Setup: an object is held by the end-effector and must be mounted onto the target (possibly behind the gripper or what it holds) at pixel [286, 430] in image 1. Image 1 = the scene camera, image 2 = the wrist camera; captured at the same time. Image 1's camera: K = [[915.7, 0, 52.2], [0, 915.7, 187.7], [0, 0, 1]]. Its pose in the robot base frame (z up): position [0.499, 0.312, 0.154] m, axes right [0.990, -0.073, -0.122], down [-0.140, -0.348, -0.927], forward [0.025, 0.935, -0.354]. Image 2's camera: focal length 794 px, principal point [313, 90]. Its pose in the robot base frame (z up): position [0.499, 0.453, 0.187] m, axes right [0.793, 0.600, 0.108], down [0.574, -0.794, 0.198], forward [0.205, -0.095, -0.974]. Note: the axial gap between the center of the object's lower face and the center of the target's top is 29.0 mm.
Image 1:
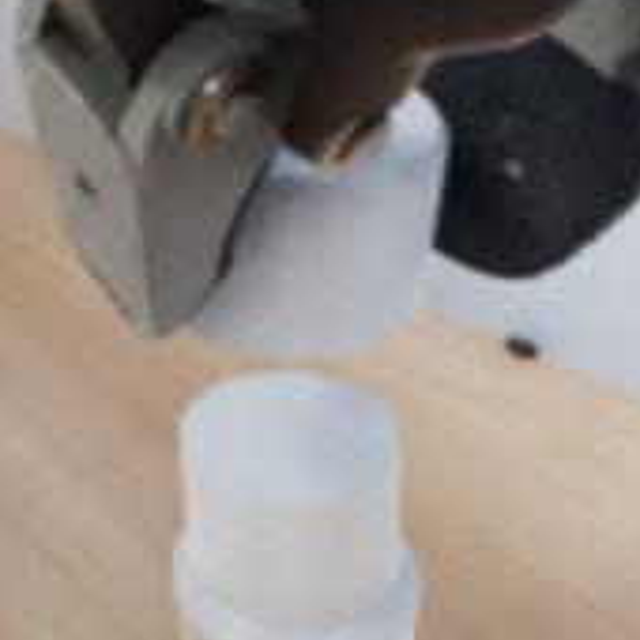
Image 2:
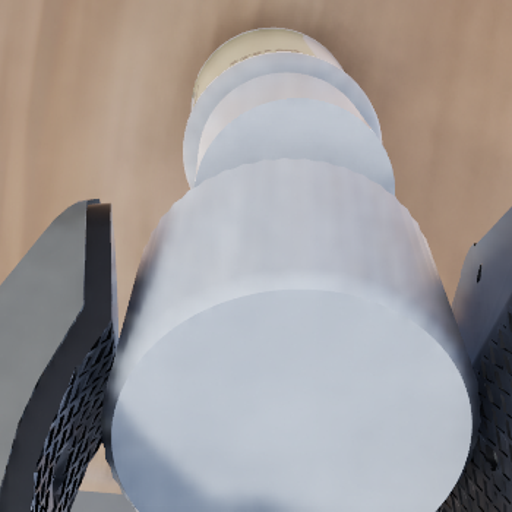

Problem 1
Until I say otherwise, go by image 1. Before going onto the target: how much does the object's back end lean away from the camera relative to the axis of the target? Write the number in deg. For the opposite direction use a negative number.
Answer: -8
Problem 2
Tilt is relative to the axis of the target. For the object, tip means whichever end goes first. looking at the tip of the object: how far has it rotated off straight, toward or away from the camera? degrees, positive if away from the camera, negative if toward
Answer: +8°
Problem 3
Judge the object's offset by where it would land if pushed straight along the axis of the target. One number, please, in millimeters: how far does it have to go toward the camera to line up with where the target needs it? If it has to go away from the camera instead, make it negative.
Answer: -4.3 mm
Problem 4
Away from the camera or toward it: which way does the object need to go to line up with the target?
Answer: away
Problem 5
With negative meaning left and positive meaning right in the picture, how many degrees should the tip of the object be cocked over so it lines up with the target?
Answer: 5°
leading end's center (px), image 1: [277, 271]
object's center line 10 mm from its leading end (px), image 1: [282, 207]
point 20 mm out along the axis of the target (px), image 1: [281, 314]
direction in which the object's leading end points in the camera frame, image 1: [0.06, 0.87, 0.49]
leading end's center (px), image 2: [287, 293]
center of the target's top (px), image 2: [295, 196]
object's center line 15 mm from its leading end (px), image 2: [290, 376]
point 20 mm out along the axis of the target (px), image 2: [308, 246]
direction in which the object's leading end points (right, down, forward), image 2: [-0.06, -0.35, 0.94]
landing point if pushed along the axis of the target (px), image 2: [273, 211]
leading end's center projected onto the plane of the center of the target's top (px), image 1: [284, 448]
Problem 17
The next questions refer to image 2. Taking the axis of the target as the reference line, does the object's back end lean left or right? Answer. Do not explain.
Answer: left
